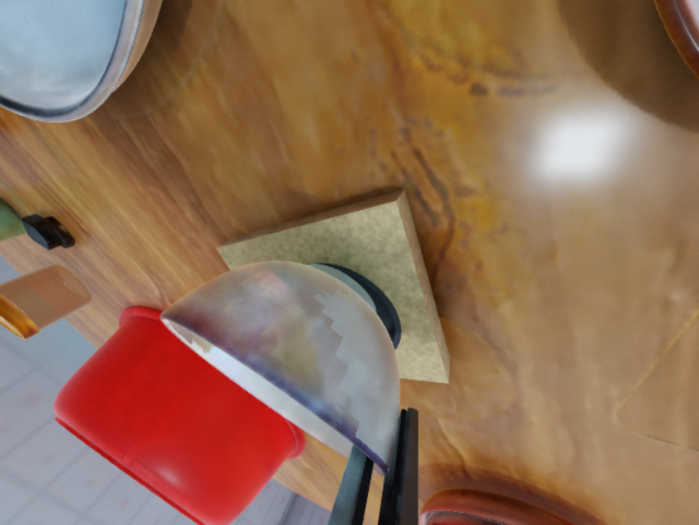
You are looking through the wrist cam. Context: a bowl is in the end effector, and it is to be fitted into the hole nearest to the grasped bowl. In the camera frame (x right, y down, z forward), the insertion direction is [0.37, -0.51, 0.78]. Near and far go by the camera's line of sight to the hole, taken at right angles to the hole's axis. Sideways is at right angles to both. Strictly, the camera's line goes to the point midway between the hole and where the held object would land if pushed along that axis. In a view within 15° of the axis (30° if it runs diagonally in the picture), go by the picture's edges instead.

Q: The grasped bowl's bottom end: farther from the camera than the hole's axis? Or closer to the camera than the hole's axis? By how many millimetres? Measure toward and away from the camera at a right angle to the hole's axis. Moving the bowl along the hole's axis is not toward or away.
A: 27 mm closer

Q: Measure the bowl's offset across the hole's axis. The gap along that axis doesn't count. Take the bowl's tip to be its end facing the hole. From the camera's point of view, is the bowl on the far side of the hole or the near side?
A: The near side

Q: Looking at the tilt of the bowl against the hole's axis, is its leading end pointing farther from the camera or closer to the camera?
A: closer

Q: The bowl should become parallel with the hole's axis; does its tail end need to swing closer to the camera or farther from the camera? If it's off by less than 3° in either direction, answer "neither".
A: closer
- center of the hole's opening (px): (338, 317)
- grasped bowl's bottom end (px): (336, 297)
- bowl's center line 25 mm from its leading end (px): (313, 330)
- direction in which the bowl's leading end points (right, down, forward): [0.47, -0.65, 0.60]
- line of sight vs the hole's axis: 51°
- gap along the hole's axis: 9 mm
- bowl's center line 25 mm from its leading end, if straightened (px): (316, 325)
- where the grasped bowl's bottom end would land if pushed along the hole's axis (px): (341, 288)
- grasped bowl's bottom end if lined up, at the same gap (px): (333, 326)
